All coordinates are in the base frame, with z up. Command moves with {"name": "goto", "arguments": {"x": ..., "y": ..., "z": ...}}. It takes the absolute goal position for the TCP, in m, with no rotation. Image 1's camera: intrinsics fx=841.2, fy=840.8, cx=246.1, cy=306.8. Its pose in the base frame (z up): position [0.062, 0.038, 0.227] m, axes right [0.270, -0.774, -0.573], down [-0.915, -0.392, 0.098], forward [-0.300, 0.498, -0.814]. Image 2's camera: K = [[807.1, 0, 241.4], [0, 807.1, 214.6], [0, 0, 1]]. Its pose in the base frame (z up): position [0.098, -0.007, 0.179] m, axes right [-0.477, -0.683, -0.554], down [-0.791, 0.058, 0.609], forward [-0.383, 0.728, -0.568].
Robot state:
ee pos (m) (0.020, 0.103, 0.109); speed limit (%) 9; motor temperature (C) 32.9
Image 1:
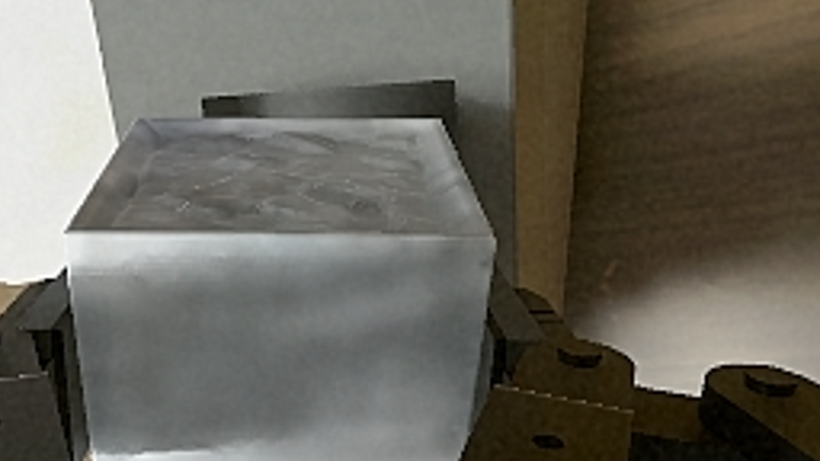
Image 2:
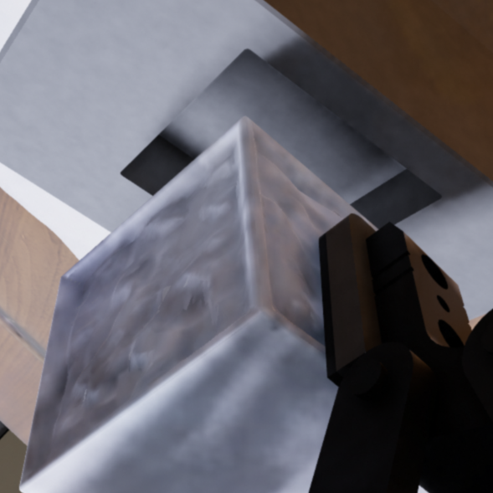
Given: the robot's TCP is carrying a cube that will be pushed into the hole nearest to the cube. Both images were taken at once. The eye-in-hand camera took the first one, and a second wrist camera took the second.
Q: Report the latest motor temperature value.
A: 32.9 C
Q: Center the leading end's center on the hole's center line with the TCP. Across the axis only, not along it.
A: {"name": "goto", "arguments": {"x": 0.019, "y": 0.103, "z": 0.109}}
